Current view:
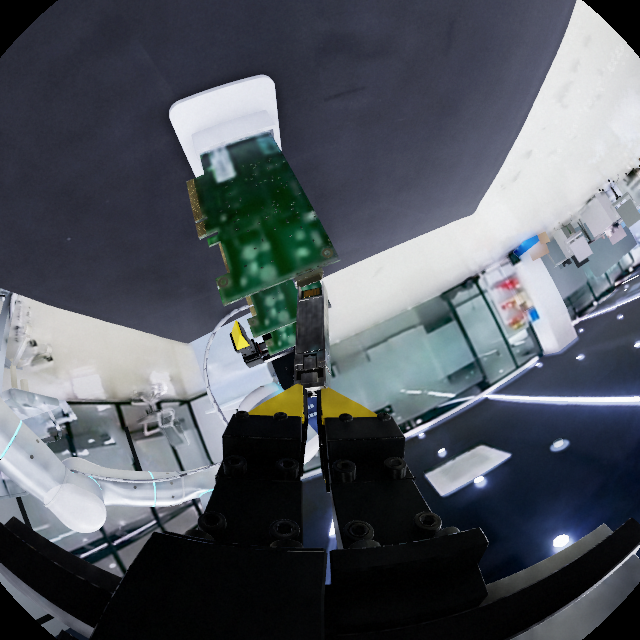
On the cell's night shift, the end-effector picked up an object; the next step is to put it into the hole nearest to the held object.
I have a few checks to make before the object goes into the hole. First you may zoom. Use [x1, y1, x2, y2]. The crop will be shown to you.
[280, 250, 410, 380]
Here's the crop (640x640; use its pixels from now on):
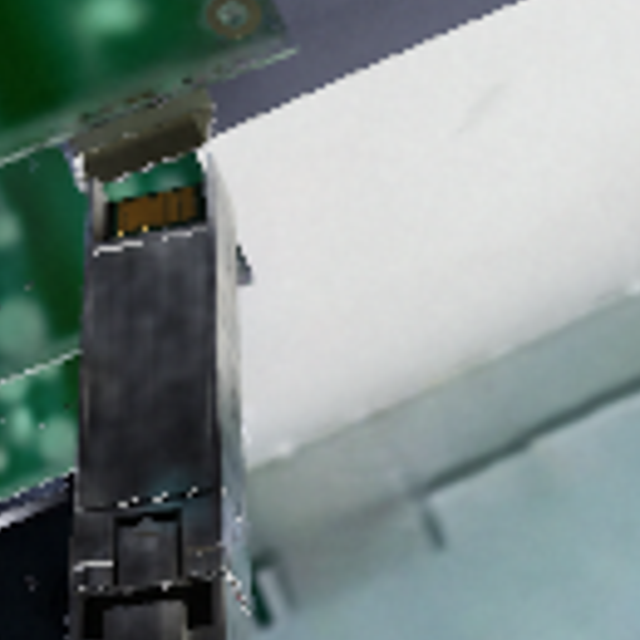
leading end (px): (161, 185)
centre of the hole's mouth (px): (146, 149)
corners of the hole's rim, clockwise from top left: (81, 154), (208, 105), (206, 144), (86, 190)
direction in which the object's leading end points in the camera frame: [-0.01, -0.81, 0.58]
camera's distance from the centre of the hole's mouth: 14.8 cm
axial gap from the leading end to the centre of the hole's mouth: 4.3 mm
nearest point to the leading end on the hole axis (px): (162, 183)
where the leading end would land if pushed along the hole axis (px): (145, 151)
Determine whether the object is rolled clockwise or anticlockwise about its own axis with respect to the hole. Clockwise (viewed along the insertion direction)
anticlockwise
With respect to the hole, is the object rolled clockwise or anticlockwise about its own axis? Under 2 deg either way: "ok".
anticlockwise
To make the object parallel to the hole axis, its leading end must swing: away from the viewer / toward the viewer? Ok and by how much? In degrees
toward, 24 deg
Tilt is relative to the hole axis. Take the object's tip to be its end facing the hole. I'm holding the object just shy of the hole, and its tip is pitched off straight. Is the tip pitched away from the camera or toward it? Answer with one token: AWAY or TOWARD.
AWAY
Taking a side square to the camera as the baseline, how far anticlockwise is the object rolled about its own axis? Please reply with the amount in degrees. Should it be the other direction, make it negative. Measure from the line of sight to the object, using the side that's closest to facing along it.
17
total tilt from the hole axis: 30 deg
